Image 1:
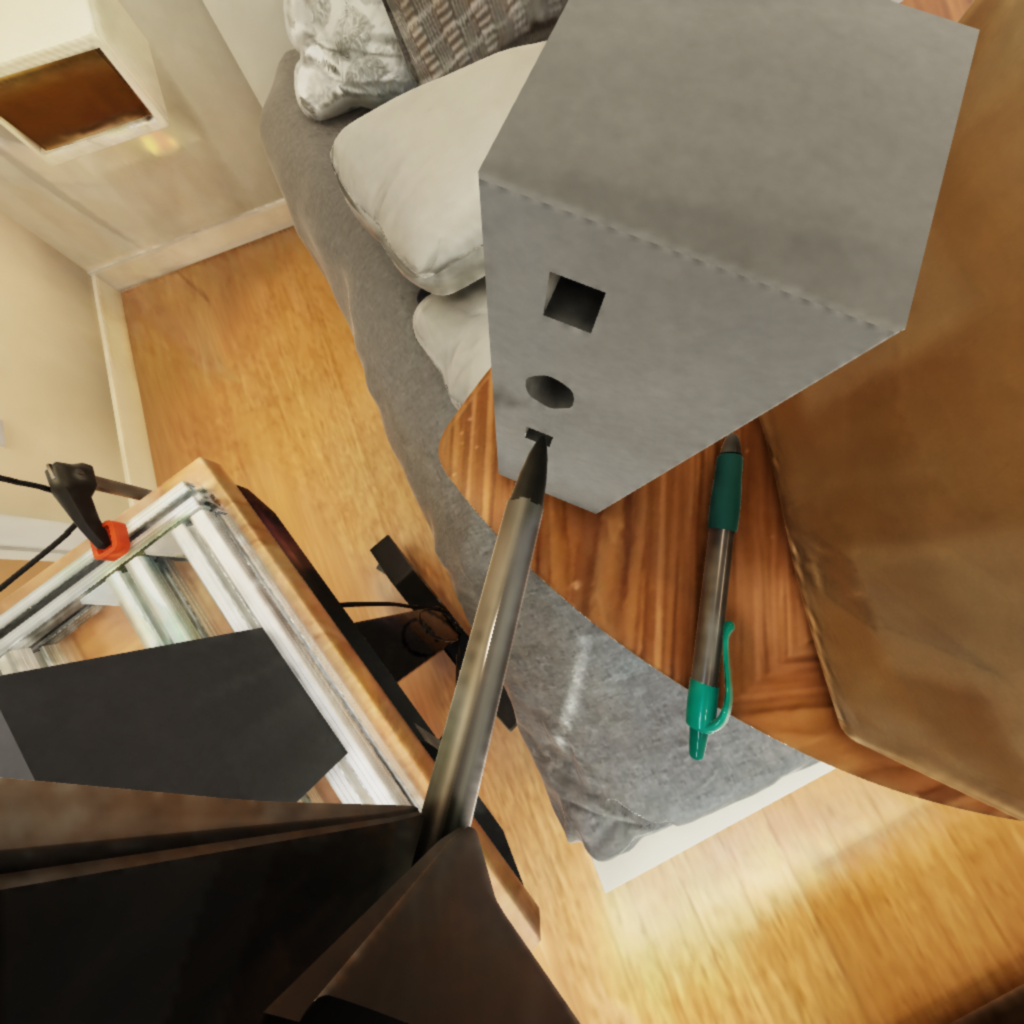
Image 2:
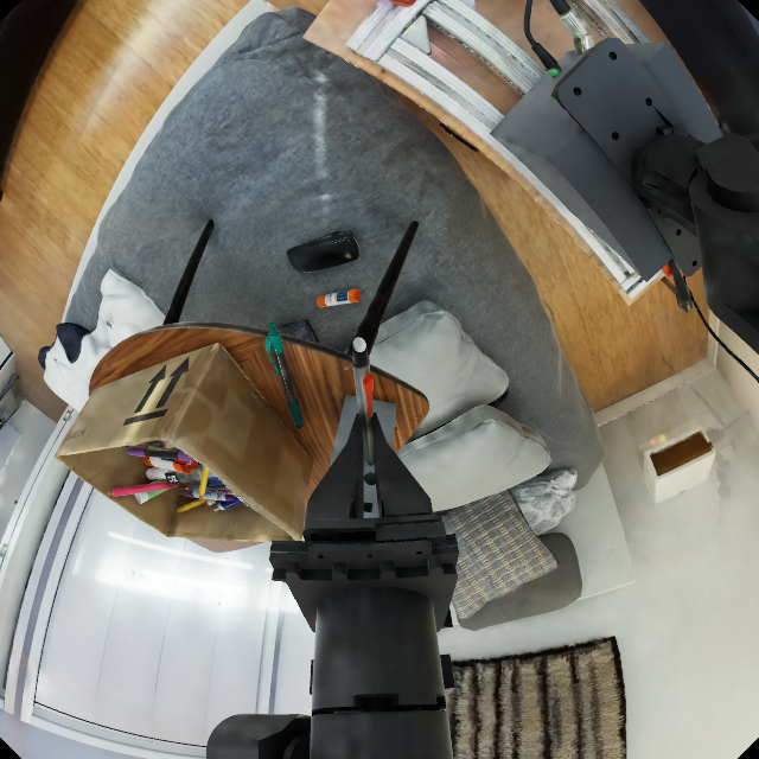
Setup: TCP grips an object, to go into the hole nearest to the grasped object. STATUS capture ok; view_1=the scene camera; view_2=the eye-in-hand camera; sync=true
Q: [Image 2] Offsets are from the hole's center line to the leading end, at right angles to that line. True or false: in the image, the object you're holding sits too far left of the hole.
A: True

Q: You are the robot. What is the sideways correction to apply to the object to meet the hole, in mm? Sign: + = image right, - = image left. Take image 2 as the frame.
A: +3 mm

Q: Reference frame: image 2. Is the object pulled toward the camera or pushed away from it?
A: pushed

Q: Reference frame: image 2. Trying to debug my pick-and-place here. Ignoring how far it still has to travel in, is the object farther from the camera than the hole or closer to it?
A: Farther

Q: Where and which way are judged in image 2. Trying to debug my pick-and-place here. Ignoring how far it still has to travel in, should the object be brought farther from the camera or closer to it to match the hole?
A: Closer

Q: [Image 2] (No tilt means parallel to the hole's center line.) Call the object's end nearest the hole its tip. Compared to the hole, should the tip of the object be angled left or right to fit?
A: Left.

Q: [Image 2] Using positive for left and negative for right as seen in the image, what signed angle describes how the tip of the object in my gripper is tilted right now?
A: -6.6°

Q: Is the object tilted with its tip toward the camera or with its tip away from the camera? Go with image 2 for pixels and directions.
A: It's tilted 13.1° with its tip away from the camera.

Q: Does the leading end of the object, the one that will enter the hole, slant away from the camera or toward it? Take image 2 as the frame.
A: away

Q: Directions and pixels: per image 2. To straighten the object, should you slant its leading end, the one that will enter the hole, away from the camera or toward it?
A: toward
